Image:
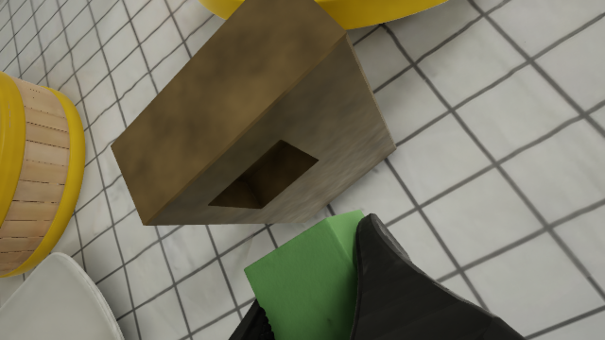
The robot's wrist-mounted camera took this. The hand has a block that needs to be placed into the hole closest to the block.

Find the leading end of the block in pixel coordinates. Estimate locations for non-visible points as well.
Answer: [307, 235]
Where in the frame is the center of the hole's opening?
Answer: [269, 180]
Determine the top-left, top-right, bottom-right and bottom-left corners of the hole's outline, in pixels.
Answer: [206, 205], [280, 138], [319, 160], [261, 209]
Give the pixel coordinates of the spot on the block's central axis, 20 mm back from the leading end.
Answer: [336, 290]
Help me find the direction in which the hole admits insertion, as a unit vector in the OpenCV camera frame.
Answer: [-0.54, -0.76, 0.37]
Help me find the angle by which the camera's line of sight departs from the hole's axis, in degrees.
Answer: 67 deg
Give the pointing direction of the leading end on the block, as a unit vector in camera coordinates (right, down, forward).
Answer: [-0.47, -0.83, 0.28]
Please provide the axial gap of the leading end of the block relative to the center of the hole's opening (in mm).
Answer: 25.7 mm
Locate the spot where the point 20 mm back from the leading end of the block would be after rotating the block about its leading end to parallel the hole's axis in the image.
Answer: [341, 287]
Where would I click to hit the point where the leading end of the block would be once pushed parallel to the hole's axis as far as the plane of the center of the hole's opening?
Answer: [270, 179]
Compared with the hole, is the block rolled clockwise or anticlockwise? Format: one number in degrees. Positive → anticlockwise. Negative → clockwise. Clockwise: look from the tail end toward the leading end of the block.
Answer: 6
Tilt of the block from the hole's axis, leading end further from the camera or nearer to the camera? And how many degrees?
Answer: nearer, 6 deg
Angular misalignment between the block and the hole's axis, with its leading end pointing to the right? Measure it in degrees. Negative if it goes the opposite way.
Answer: 5
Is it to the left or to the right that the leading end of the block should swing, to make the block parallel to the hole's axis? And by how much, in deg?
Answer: left, 5 deg
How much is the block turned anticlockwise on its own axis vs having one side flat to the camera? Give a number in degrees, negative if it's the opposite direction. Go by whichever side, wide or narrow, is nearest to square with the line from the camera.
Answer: 27
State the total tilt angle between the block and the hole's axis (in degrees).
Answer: 8 deg
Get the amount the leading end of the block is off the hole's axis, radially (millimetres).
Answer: 0.6 mm
